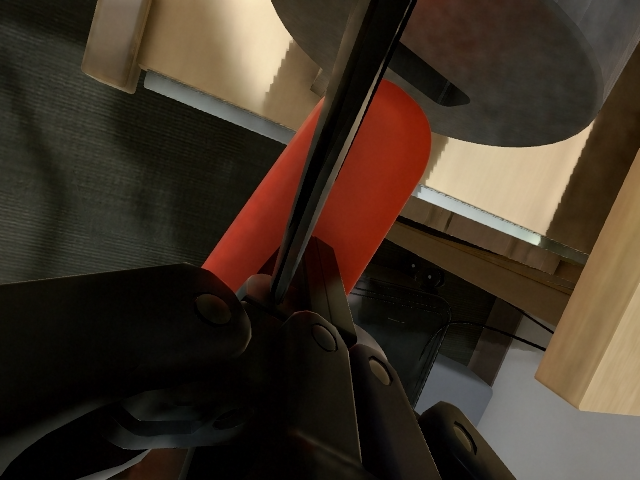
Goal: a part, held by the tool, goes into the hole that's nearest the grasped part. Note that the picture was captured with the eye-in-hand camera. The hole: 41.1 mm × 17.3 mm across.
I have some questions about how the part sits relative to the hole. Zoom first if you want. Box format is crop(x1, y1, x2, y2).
crop(200, 0, 550, 350)
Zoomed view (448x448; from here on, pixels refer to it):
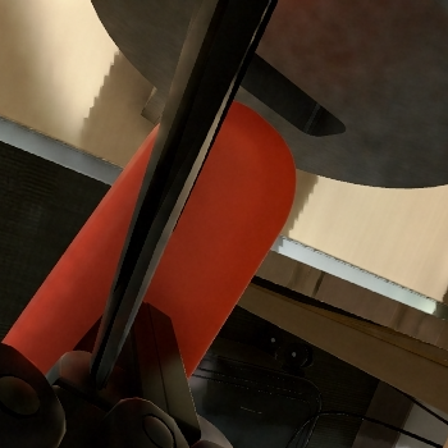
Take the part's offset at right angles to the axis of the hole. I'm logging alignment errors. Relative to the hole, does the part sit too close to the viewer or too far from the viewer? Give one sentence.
It sits too close to the viewer.
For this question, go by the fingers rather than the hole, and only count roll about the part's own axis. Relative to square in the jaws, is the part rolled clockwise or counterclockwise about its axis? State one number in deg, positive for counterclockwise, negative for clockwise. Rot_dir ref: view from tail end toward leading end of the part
+1
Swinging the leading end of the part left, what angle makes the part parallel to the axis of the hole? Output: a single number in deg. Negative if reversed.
+7
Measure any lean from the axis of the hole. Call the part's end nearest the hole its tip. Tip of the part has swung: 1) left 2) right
2
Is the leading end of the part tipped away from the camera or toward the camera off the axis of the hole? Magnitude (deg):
Away, 1°
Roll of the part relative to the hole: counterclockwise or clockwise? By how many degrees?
Counterclockwise, 2°
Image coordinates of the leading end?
[256, 122]
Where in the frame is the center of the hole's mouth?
[272, 90]
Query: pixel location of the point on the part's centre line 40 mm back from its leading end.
[161, 266]
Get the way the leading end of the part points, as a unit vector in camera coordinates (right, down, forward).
[0.55, -0.83, -0.07]
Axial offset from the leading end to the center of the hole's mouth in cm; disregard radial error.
1.05 cm
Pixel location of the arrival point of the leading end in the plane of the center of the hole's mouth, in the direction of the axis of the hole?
[277, 80]
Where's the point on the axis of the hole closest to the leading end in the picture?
[252, 130]
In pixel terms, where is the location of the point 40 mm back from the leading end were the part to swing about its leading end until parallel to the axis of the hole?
[178, 276]
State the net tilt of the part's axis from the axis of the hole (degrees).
7°
